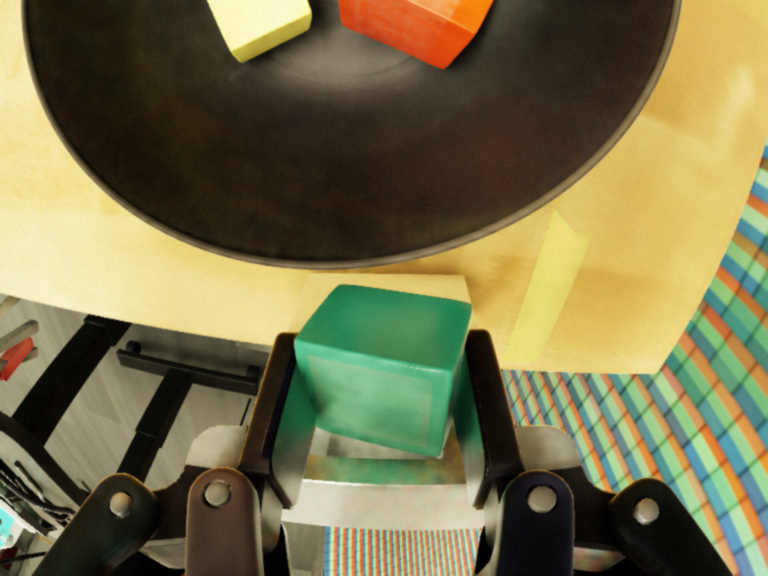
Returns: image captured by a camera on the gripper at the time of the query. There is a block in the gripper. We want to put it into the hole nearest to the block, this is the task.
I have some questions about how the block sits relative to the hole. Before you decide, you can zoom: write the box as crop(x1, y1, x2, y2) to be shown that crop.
crop(280, 200, 580, 500)
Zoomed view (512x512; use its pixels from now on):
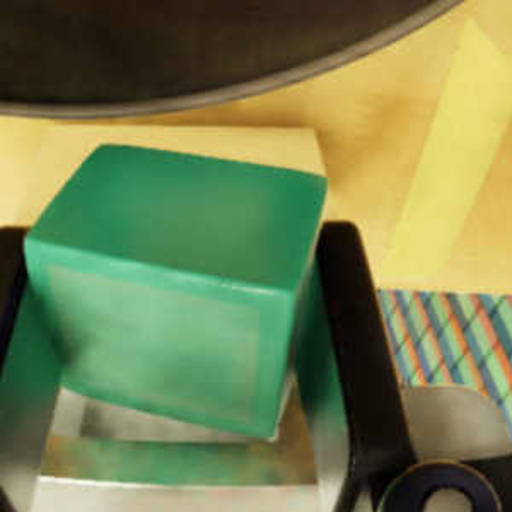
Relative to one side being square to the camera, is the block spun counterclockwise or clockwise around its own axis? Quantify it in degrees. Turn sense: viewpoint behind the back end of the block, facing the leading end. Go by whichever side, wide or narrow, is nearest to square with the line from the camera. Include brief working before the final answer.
Across its leading end, its midline runs from (85, 340) to (295, 387)
Square to the camera, that would run from (78, 362) to (296, 364)
So it's rolled about 15° clockwise
Answer: 15° clockwise
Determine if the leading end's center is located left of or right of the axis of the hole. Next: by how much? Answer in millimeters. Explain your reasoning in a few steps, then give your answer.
Leading end at (187, 365), hole at (172, 378)
Gap along the axis ≈ 3.4 mm
Pushed straight in, it lands at (187, 377)
Its miss has a component of 14.5 px right
Scale that way ≈ 6.06 px/mm
Offset = 14.5 / 6.06 = 2.4 mm
Answer: 2.4 mm right
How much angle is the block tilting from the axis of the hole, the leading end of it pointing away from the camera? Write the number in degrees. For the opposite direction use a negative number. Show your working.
If it were straight, the block would be seen about 38° from end-on
It's seen about 37° from end-on
Its back end leans 38 - 37 = 1° closer to the camera, so its leading end points farther from the camera
Answer: 1
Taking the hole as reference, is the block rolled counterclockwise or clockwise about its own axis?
Clockwise
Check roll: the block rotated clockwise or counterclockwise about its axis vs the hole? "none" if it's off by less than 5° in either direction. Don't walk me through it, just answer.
Clockwise
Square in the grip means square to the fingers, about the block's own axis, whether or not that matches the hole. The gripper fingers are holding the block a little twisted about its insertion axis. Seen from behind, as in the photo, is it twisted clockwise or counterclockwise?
Clockwise
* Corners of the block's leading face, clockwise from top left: (109, 294), (305, 333), (282, 448), (58, 393)
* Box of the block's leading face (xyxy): [58, 294, 305, 448]
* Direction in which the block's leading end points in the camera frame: [0.00, 0.83, 0.55]
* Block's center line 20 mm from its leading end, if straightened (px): (187, 278)
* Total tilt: 1°
